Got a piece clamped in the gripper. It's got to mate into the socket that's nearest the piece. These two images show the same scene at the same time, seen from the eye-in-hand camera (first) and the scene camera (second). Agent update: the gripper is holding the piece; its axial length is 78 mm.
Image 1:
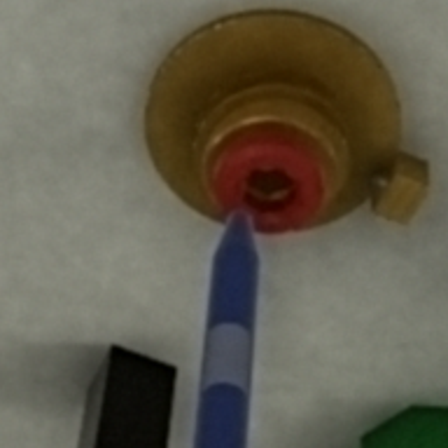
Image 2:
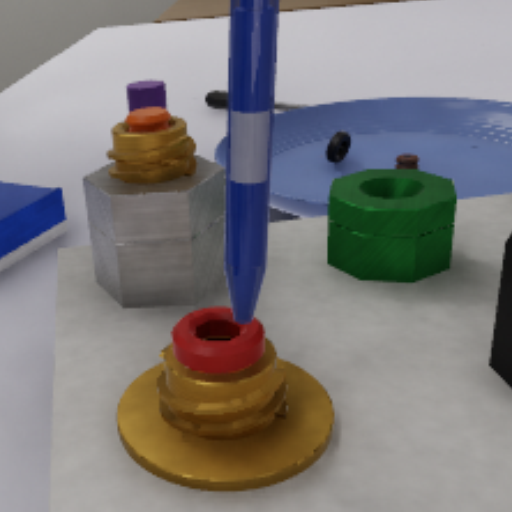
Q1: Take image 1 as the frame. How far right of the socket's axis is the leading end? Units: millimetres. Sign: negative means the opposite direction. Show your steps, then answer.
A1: Leading end at (240, 217), socket at (268, 195)
Gap along the axis ≈ 2.2 mm
Pushed straight in, it lands at (240, 209)
Its miss has a component of 26.4 px left
Scale that way ≈ 6.17 px/mm
Offset = 26.4 / 6.17 = 4.3 mm
Answer: -4.3

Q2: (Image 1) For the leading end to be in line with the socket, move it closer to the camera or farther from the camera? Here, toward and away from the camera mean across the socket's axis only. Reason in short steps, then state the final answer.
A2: Image 1: leading end at (240, 217), socket at (268, 195)
Image 2: leading end at (243, 320), socket at (217, 326)
Let g be the gap along the axis, d the offset away from image 1's camera, and s the offset to the right in image 1
s ≈ -4.3 mm
In image 1 it looks 3.9 mm out along the axis: 0.58 g + 0.81 d + 0.01 s = 3.9
In image 2 it looks 0.9 mm out along the axis: 0.86 g + 0.25 d + 0.43 s = 0.9
Solving: g = 2.2 mm, d = 3.3 mm
Answer: closer

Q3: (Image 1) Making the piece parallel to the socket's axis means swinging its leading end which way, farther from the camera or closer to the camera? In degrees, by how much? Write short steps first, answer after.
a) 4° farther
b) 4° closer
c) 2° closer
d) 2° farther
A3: If it were straight, the piece would be seen about 36° from end-on
It's seen about 40° from end-on
Its rear end leans 40 - 36 = 4° farther from the camera, so its leading end points closer to the camera
Answer: a

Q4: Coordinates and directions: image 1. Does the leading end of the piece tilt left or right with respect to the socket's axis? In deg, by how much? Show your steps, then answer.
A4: Leading end at (240, 217)
30 mm back along its center line: (228, 349)
If it were straight, that would be at (230, 338)
The difference has a component of 1.2 px left
At about 6.77 px/mm, that's 1.2 / 6.77 = 0.2 mm
Its rear end leans asin(0.2 / 30) = 0° that way
Answer: 0°
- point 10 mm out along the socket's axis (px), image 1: (266, 232)
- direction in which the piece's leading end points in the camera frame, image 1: [0.07, -0.68, 0.73]
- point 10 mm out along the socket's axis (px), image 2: (214, 280)
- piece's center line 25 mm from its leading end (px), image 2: (247, 194)
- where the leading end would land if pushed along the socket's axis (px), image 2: (243, 330)

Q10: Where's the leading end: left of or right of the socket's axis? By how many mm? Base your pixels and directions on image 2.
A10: 5.0 mm right

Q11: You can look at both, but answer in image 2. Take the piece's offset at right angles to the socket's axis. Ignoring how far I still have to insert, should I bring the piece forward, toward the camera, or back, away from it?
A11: I should bring it back.

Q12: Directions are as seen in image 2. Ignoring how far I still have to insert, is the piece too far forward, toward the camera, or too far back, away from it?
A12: It's too far forward.
